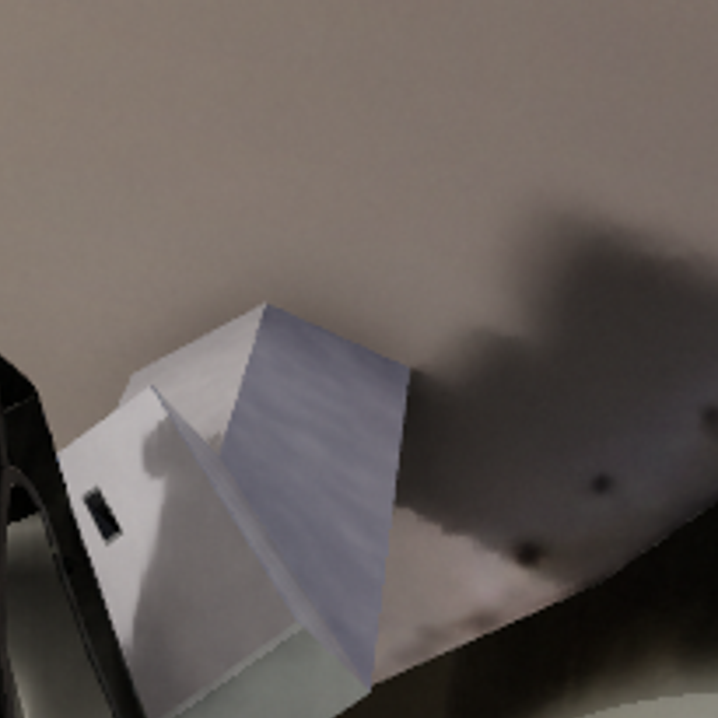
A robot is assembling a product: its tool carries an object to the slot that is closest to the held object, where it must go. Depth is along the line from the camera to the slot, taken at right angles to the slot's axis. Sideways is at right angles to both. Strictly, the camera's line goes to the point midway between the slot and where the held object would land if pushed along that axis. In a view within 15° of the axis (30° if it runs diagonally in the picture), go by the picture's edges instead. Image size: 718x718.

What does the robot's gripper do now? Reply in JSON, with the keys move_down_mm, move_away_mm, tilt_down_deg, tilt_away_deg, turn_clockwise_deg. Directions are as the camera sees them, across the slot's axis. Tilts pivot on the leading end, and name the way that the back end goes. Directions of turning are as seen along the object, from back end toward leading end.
{"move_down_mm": -0.4, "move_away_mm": 0.3, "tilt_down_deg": 0, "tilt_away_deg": 0, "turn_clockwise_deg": -12}
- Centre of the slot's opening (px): [102, 514]
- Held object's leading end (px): [59, 480]
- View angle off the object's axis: 38.7°
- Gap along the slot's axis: 9.0 mm
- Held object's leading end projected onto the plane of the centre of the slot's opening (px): [101, 519]
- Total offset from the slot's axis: 0.5 mm
